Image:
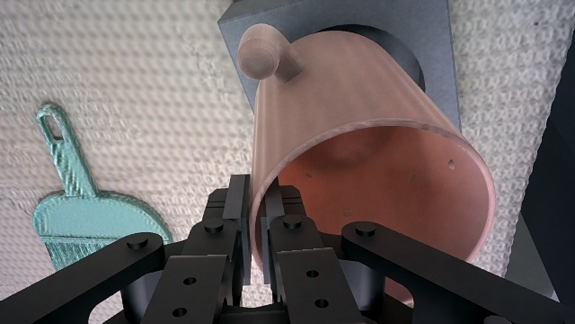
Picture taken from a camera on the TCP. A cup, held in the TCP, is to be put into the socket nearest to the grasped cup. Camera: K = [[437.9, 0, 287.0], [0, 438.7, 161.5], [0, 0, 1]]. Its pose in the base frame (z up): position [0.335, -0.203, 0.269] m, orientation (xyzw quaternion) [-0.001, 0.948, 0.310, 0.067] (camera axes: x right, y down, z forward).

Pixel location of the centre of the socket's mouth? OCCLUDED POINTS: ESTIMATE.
(348,97)

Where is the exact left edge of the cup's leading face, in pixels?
(255,105)

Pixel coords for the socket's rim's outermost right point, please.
(424,102)

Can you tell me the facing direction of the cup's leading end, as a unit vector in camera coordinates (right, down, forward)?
[-0.06, -0.53, 0.85]

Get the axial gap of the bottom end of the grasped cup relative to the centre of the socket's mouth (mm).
9

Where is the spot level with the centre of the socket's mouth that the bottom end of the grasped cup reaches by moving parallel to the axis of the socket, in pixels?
(329,95)

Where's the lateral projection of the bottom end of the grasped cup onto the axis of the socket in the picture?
(348,106)

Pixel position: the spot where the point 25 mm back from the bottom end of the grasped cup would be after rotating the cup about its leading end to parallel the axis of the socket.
(326,130)

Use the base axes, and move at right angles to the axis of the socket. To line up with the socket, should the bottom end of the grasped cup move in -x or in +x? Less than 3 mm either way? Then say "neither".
-x

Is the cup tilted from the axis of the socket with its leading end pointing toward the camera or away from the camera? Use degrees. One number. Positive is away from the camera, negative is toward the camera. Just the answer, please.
+4

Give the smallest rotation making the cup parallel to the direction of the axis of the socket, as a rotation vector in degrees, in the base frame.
[-4, 11, 0]

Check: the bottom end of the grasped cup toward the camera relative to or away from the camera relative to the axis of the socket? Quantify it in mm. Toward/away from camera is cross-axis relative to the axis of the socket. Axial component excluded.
1 mm toward

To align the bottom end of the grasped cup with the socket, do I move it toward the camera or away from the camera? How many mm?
1 mm away

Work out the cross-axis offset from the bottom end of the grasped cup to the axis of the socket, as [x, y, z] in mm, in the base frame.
[-9.8, 1.0, 0.0]

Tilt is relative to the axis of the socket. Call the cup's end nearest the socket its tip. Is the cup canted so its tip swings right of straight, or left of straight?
Left
